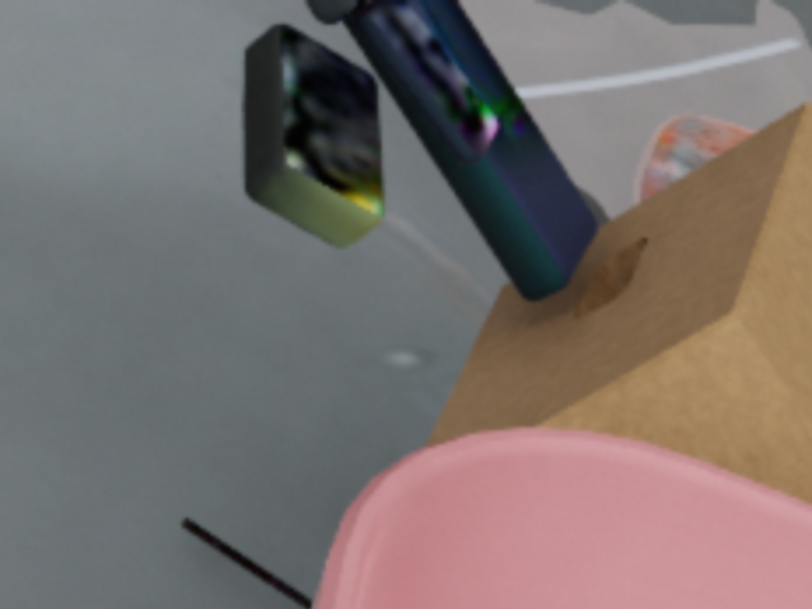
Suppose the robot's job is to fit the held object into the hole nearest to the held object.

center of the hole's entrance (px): [610, 279]
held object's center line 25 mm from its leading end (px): [430, 54]
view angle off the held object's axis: 76 deg
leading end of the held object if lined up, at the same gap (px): [593, 254]
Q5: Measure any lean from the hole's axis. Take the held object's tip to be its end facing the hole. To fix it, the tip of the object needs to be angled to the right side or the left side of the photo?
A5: It needs to be angled to the right side.
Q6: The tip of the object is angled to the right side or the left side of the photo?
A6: It is angled to the left side.
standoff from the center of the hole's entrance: 3.0 mm
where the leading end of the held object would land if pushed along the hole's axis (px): [584, 295]
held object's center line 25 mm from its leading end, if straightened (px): [419, 61]
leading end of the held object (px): [567, 271]
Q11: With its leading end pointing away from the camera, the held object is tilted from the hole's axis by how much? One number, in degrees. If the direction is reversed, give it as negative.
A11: 1
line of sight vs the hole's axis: 77 deg
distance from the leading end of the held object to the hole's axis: 3.2 mm
